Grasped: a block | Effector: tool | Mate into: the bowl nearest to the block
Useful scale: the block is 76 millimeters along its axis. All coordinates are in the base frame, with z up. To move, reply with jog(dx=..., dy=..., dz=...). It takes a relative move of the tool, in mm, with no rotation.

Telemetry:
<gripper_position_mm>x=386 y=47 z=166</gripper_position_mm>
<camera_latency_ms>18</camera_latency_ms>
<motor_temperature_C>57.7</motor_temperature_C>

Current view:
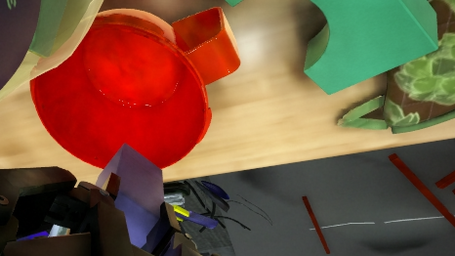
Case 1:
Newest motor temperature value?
57.7 C
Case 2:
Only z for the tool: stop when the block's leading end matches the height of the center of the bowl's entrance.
jog(dx=0, dy=0, dz=-32)
